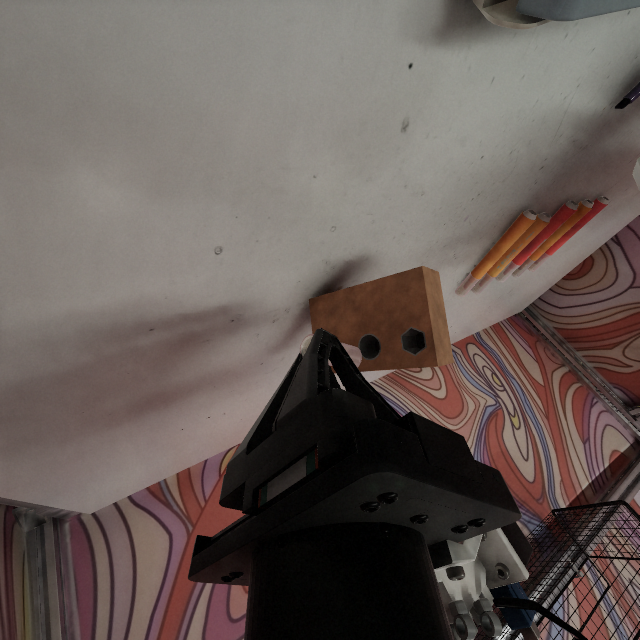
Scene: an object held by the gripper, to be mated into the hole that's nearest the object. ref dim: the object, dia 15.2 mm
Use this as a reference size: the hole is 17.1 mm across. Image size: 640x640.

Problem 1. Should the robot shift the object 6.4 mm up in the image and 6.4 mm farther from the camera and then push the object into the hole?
Not yet. Swing the object's rear end 15° down in the image and 6° closer to the camera, pivoting on its leading end. Then make that move, and slide it straight in.
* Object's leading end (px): (352, 358)
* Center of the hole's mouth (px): (369, 346)
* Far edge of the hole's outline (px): (359, 348)
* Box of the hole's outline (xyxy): [359, 335, 379, 358]
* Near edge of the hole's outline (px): (379, 345)
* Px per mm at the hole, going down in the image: 1.4
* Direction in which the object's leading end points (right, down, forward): [0.74, 0.25, 0.63]
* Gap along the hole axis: 31.0 mm
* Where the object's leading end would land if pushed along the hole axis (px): (378, 355)
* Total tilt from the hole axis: 16°
